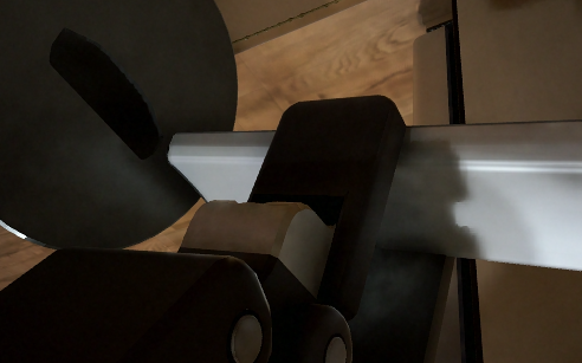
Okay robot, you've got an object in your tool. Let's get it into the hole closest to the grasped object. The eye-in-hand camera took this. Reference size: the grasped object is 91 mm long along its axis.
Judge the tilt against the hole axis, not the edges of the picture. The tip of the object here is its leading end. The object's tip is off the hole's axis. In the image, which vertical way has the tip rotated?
Down
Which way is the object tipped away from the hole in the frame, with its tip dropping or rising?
dropping
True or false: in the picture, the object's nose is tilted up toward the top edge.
False
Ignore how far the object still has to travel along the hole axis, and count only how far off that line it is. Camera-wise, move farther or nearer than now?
Nearer
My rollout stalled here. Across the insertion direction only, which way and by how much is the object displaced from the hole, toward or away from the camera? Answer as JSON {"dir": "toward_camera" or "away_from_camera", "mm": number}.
{"dir": "away_from_camera", "mm": 24.0}
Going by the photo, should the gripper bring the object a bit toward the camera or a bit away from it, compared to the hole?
A bit toward the camera, 24.0 mm.
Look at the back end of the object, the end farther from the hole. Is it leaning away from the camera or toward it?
Away
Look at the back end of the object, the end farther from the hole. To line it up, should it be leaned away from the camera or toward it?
Toward it
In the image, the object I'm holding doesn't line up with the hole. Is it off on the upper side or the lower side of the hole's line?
lower
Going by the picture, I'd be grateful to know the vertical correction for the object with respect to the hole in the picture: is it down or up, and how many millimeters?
Up, 15.7 mm
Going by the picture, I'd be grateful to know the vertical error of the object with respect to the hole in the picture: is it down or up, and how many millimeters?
Down, 15.7 mm
